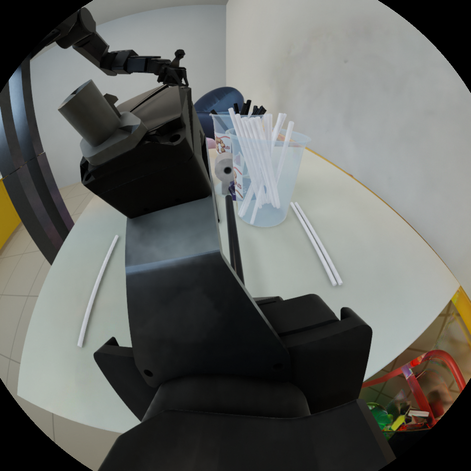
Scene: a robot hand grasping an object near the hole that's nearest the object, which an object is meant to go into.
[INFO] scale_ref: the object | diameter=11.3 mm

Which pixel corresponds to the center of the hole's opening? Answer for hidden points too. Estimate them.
(227, 170)

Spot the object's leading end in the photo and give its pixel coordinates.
(228, 198)

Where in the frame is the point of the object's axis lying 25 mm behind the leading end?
(229, 206)

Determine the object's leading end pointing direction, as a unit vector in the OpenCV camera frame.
[-0.08, -0.65, 0.75]

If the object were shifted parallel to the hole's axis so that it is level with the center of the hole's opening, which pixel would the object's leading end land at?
(224, 171)

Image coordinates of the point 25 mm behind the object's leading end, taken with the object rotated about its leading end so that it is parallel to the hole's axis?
(229, 207)
